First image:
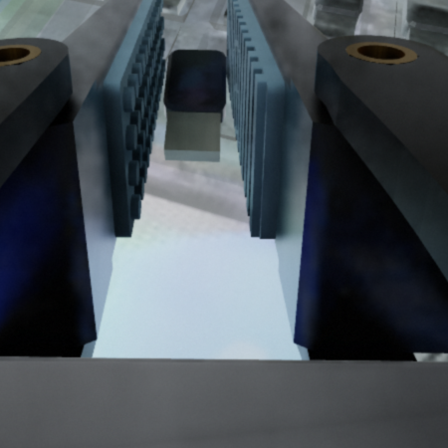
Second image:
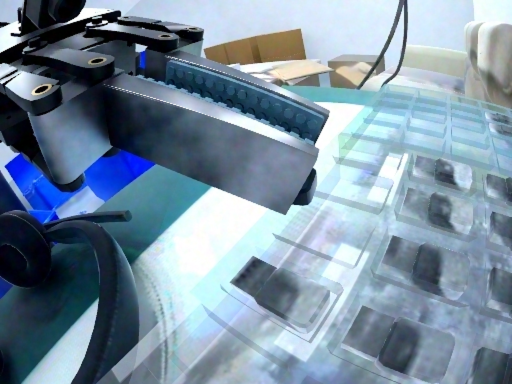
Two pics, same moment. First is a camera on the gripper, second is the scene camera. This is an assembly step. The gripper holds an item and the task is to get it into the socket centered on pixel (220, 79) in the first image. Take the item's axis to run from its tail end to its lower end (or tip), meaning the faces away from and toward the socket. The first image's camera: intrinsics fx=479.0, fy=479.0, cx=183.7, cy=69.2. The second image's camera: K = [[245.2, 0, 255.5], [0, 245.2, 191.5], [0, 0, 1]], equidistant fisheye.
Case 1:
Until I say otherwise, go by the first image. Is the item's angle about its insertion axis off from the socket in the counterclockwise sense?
Yes.
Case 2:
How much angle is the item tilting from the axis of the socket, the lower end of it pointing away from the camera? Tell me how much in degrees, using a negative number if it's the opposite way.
-1
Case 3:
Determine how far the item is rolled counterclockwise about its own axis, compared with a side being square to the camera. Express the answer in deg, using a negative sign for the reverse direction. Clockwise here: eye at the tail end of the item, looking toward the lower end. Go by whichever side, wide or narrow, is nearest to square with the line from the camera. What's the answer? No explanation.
-4
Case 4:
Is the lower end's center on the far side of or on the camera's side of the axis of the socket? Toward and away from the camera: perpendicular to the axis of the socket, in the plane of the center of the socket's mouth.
camera's side
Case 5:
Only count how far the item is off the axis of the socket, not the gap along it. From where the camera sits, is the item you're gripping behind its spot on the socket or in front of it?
In front
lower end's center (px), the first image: (195, 111)
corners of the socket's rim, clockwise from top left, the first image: (205, 30), (268, 43), (239, 138), (167, 119)
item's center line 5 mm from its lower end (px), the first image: (195, 98)
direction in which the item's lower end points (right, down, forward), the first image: [0.04, 0.65, 0.76]
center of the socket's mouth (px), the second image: (322, 227)
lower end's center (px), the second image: (276, 190)
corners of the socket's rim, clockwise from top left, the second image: (295, 198), (377, 223), (356, 266), (267, 230)
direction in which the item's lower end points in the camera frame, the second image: [0.21, 0.77, 0.61]
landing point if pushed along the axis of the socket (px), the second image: (280, 210)
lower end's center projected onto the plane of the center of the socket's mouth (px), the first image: (196, 133)
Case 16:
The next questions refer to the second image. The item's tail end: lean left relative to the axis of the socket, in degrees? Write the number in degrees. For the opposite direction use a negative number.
-1
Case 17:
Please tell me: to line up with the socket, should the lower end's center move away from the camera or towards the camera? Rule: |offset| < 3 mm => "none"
towards
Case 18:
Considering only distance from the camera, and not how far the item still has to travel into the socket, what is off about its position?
It is too far from the camera
